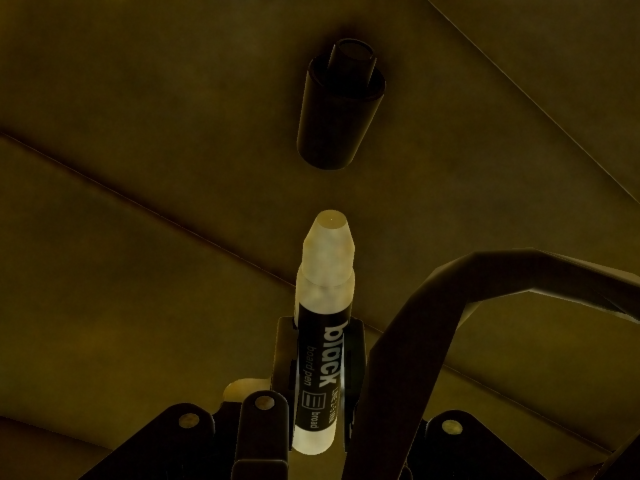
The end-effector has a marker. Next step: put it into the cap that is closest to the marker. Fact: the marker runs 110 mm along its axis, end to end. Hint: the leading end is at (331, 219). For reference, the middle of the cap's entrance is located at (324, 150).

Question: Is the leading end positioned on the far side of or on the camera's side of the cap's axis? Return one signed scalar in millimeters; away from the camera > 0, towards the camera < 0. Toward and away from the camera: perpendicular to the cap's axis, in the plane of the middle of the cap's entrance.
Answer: -11.2
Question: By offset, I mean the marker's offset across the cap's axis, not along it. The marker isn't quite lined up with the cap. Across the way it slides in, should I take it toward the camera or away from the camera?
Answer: away
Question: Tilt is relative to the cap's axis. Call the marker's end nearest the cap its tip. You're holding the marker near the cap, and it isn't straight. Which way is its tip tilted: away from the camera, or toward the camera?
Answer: away
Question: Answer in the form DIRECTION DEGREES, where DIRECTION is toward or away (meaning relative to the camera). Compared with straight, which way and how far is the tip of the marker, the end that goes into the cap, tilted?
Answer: away 5
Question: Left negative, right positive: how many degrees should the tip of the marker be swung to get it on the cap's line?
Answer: 11°
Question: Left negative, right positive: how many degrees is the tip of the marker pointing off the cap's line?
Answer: -11°
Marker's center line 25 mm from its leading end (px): (325, 284)
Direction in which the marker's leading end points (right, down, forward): [0.06, -0.74, -0.67]
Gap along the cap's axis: 12.4 mm
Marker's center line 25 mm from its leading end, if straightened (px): (311, 275)
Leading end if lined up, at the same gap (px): (314, 183)
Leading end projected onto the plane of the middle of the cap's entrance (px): (343, 186)
